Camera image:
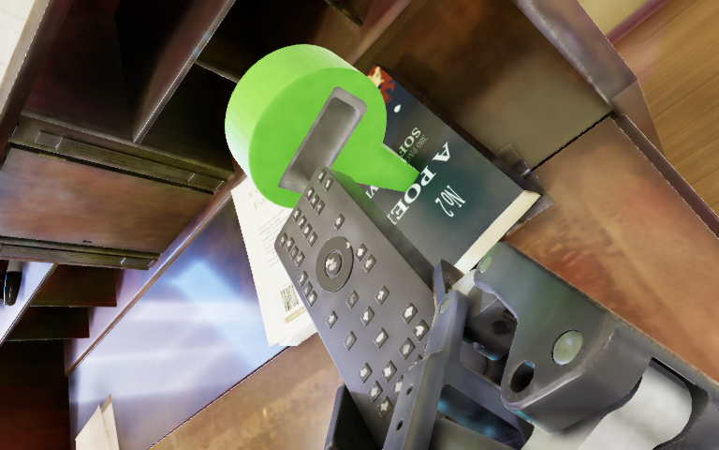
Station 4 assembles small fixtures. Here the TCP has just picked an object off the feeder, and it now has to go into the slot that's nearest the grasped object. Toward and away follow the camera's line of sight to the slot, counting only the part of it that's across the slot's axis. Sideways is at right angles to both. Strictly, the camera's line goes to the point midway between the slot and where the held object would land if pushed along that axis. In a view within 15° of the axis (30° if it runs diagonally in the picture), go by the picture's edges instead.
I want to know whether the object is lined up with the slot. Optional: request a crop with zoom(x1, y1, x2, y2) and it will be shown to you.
zoom(120, 0, 550, 430)
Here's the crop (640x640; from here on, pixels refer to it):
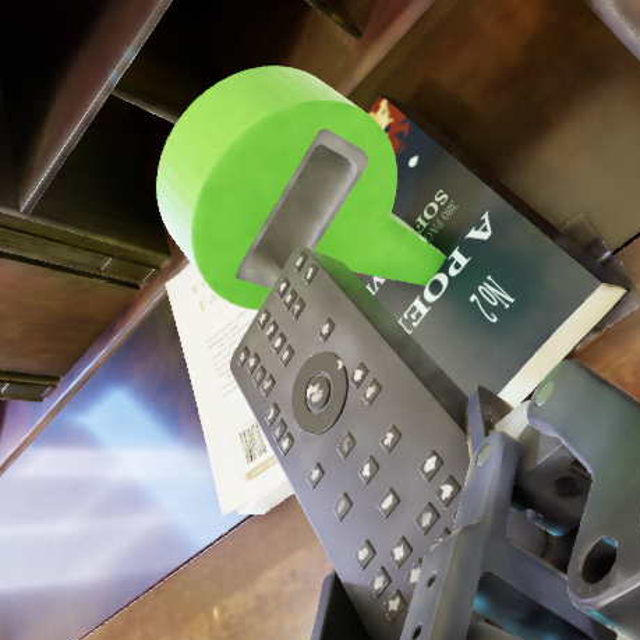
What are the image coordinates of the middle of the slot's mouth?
[302, 216]
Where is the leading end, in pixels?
[284, 311]
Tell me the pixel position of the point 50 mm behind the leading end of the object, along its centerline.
[340, 391]
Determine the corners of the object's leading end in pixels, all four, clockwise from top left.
[295, 244], [341, 263], [274, 371], [227, 360]
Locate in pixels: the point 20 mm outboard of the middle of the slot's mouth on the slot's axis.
[327, 240]
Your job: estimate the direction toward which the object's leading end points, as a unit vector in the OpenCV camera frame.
[-0.45, -0.55, 0.70]
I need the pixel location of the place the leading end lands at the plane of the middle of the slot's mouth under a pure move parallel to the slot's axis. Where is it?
[245, 264]
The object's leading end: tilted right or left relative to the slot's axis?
Right
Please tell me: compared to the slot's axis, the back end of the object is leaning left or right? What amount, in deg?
Left, 2°
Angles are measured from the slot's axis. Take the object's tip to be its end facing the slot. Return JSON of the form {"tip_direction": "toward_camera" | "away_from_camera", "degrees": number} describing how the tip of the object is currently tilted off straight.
{"tip_direction": "away_from_camera", "degrees": 8}
